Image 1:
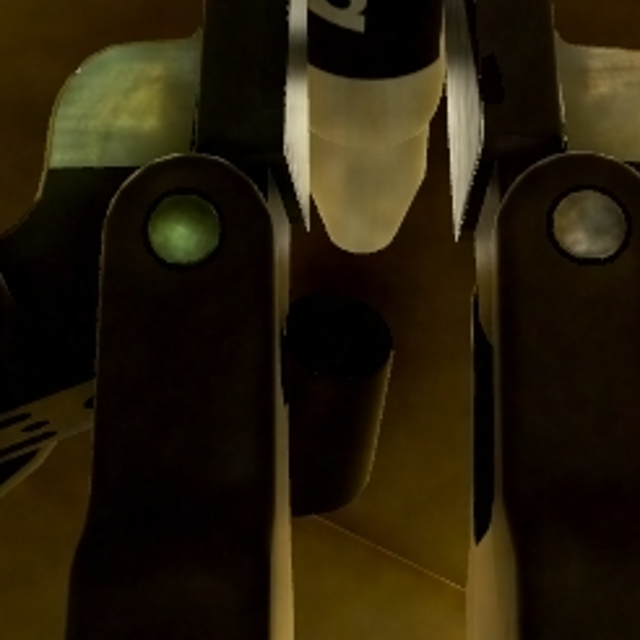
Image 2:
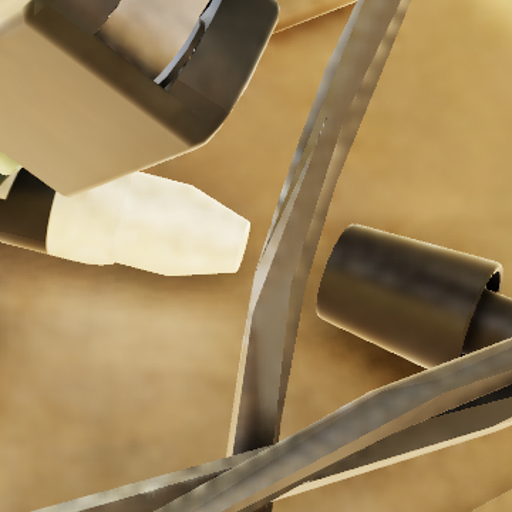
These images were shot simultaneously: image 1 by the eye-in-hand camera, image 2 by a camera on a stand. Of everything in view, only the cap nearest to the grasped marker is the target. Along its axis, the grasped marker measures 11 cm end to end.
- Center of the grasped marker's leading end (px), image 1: (361, 230)
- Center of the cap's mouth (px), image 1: (335, 335)
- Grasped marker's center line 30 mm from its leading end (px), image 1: (368, 22)
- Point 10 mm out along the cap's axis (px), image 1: (350, 278)
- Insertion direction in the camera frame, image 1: [-0.22, 0.82, 0.53]
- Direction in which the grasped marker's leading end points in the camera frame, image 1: [-0.05, 0.82, 0.57]
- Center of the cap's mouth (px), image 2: (337, 270)
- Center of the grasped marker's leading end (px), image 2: (242, 247)
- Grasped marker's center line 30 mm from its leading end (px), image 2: (55, 198)
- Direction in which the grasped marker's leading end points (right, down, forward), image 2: [0.97, 0.25, -0.04]
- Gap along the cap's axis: 15.8 mm
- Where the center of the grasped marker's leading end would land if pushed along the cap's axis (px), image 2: (336, 281)
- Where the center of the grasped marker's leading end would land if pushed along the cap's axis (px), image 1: (336, 322)
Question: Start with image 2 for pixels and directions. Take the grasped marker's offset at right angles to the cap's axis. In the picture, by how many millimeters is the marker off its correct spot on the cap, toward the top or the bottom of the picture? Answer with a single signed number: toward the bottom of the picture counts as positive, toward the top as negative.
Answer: +1.6 mm
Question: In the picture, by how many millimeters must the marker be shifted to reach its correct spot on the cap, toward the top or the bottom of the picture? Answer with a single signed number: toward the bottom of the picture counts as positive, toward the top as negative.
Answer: -1.6 mm
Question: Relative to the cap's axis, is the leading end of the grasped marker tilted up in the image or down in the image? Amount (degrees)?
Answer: Up, 6 degrees
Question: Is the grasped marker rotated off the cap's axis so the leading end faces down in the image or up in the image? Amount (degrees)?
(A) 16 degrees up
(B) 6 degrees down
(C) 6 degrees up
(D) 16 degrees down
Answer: C
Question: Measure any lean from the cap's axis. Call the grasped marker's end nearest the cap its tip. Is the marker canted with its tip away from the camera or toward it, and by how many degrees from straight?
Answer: Tip away from the camera, 9°
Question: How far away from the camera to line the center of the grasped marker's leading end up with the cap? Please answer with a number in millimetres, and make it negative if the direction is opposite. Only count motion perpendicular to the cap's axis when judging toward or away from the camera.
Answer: -1.7
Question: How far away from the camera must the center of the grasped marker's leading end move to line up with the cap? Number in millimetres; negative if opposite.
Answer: -1.7
